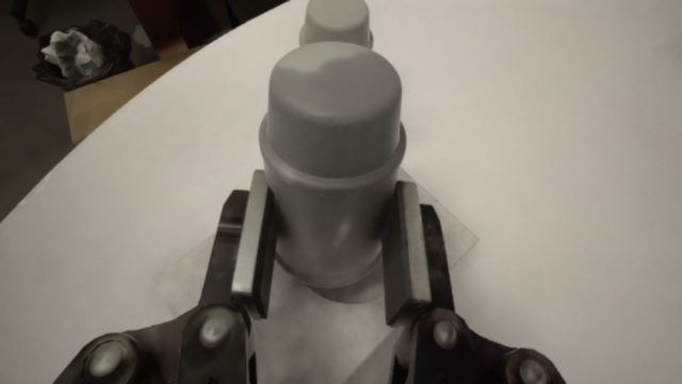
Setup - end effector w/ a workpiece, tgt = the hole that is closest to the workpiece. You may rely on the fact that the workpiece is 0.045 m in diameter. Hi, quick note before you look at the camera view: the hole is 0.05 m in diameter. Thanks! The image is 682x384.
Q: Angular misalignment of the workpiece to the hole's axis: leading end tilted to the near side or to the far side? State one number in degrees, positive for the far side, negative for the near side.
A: -10

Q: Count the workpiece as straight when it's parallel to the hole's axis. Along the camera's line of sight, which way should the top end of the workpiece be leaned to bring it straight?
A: Toward the camera

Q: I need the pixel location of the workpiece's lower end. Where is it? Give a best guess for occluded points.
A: (327, 231)

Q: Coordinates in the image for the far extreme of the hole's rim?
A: (359, 182)

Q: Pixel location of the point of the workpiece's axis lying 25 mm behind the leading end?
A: (330, 192)

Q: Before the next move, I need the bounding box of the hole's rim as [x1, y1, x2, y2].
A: [287, 182, 413, 303]

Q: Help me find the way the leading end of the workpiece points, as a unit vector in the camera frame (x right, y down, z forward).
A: [-0.07, 0.59, 0.81]

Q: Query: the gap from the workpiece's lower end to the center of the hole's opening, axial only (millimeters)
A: 6

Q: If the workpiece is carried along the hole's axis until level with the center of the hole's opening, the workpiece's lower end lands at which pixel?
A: (327, 236)

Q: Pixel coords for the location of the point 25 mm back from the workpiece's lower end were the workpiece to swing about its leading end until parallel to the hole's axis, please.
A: (329, 205)

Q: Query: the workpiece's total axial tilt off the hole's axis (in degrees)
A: 10
